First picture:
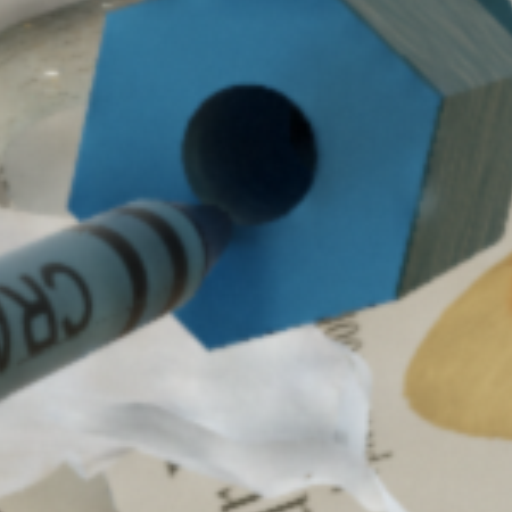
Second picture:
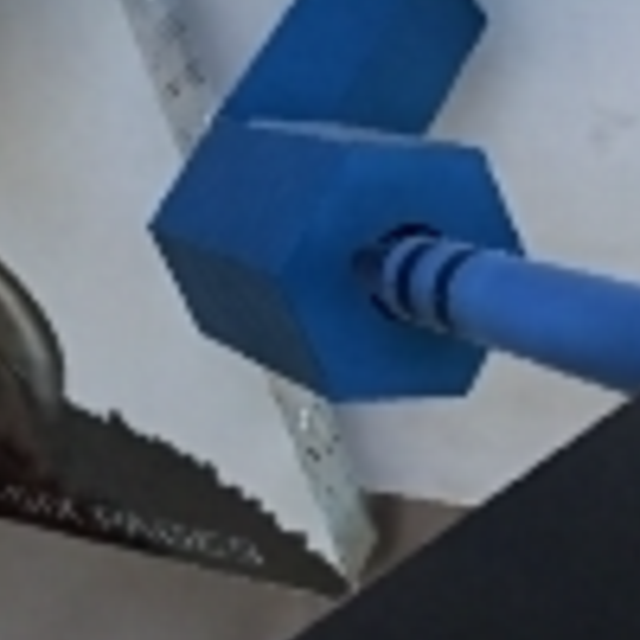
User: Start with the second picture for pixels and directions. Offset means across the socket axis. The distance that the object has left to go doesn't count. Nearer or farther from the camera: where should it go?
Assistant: farther
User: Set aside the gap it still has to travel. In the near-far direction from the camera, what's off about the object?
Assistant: It's too near the camera.
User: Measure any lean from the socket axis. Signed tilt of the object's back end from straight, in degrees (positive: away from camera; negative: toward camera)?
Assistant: -3°
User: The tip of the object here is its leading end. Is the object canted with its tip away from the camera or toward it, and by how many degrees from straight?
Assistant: Tip away from the camera, 3°
